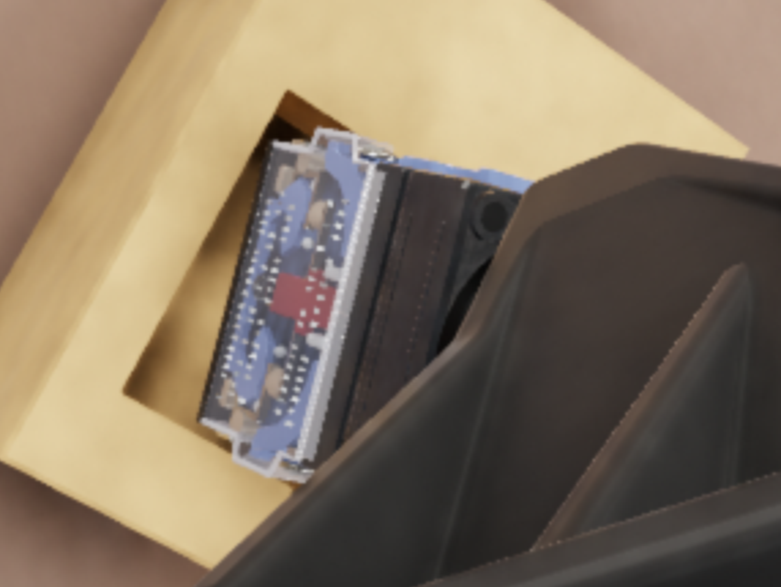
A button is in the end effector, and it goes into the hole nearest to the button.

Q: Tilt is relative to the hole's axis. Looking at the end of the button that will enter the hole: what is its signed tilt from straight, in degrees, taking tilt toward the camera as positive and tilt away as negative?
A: 6.5°

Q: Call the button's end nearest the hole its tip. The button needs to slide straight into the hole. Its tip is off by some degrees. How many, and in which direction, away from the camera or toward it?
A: 6.5 degrees, toward the camera.

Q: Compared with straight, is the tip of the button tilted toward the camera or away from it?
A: The tip is tilted 6.5° toward the camera.

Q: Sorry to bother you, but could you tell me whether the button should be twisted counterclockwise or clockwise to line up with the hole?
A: Clockwise

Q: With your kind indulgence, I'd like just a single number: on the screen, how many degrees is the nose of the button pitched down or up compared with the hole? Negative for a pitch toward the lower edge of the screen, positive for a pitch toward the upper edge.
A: +2.2°

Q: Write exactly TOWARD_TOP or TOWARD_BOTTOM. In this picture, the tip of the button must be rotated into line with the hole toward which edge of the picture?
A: TOWARD_BOTTOM
